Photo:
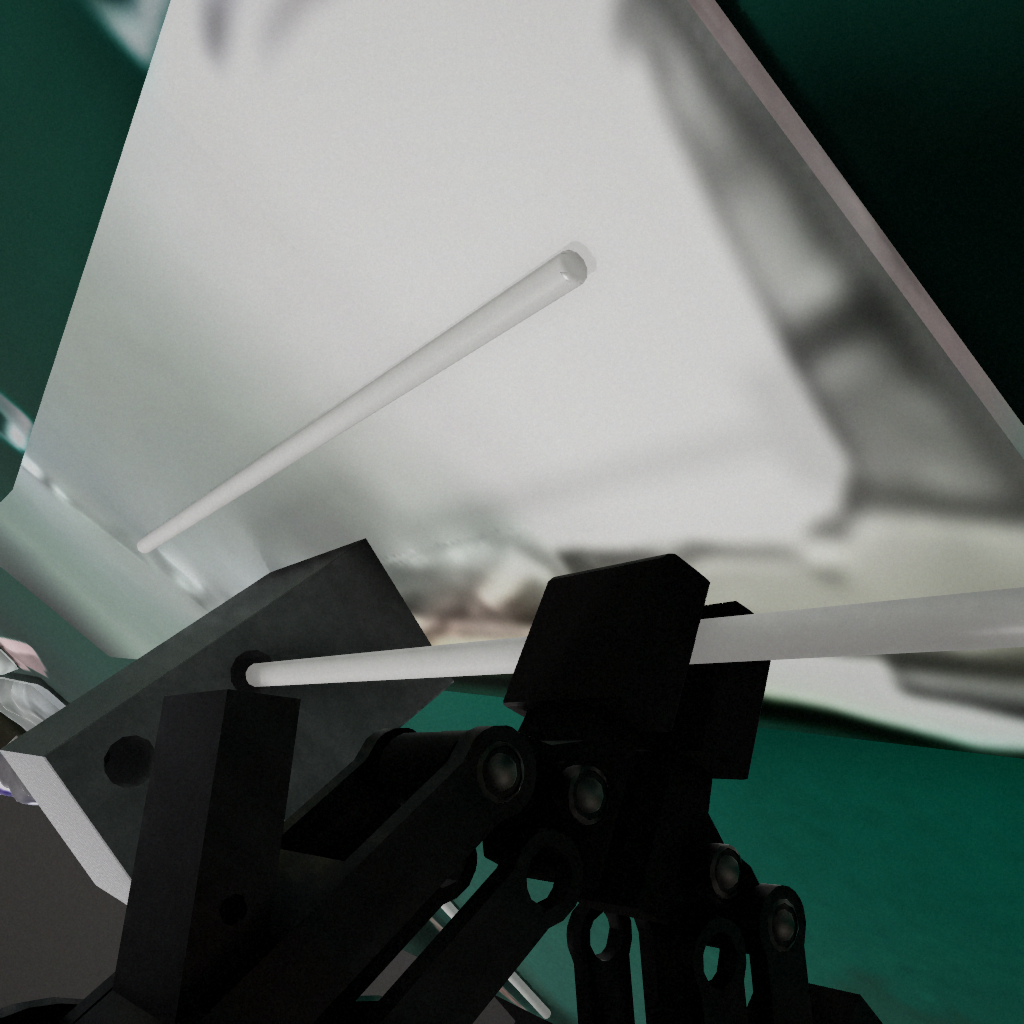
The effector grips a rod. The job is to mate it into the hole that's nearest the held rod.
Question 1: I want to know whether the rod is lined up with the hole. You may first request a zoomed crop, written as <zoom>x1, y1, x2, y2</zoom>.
<zoom>200, 600, 310, 710</zoom>
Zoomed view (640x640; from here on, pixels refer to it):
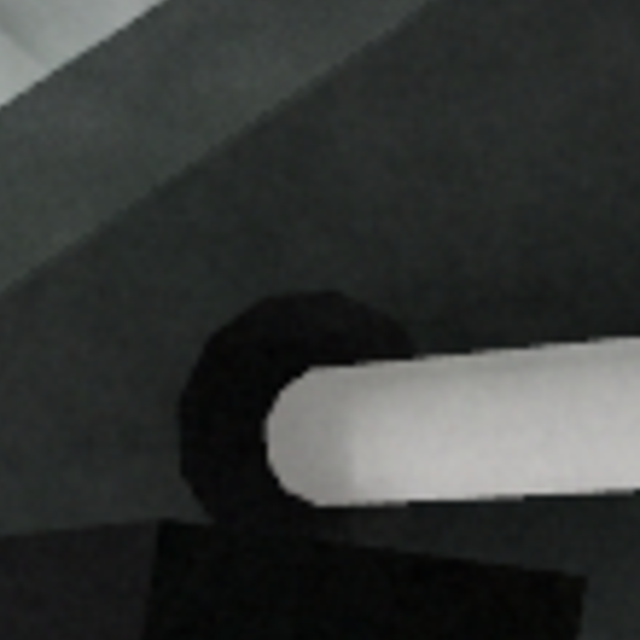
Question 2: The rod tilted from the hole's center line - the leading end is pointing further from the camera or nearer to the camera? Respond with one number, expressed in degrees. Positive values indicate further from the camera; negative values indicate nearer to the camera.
-3
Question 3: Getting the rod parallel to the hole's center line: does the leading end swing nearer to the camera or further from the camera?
Further
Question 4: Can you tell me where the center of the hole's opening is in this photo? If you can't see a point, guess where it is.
(310, 426)
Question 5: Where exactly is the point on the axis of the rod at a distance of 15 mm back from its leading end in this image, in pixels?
(513, 422)
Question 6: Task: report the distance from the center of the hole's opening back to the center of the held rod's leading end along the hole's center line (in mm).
1.6 mm
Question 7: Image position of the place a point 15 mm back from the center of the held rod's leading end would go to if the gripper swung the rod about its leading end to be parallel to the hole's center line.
(487, 416)
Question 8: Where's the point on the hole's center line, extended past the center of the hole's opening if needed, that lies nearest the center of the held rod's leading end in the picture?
(326, 424)
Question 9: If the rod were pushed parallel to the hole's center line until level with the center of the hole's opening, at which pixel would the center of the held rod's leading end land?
(306, 438)
